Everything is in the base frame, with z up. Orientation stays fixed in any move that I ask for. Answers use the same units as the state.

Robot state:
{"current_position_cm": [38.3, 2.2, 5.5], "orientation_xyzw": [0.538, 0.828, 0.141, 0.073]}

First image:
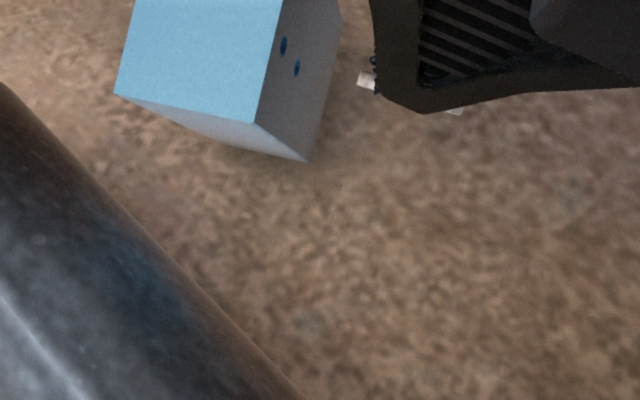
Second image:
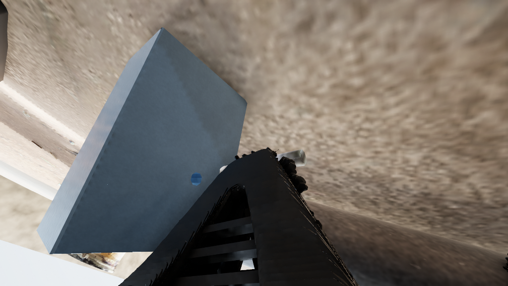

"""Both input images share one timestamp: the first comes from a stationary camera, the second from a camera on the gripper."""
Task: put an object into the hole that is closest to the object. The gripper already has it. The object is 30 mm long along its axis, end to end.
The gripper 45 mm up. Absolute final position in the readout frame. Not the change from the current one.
[38.3, 2.2, 10.0]
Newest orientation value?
[0.538, 0.828, 0.141, 0.073]
